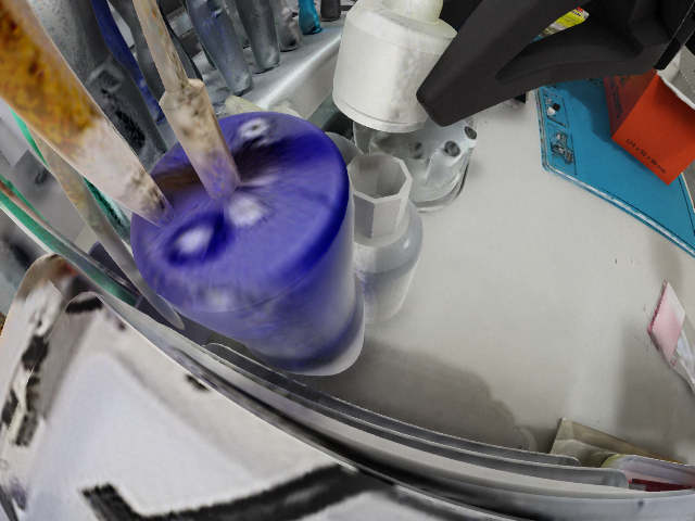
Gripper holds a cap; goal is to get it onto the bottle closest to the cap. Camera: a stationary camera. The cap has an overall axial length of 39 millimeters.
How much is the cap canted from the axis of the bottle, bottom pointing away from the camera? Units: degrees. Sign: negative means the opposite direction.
-5

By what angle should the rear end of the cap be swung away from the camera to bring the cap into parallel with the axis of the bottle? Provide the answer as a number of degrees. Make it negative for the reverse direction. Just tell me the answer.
-5

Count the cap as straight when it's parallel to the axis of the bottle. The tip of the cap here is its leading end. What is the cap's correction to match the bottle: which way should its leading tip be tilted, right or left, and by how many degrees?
Right, 12 degrees

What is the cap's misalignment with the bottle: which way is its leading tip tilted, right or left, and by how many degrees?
Left, 12 degrees

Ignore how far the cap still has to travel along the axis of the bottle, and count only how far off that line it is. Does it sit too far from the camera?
Yes.

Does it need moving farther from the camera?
No.

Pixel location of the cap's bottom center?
(381, 101)

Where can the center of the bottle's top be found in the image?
(377, 175)

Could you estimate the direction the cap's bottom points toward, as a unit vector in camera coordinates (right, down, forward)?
[-0.19, 0.45, 0.87]

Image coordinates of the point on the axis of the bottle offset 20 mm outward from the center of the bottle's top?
(383, 115)

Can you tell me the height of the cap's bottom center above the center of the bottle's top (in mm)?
19.3 mm

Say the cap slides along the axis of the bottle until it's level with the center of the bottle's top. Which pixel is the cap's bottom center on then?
(376, 158)

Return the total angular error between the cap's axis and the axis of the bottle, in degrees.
12 deg
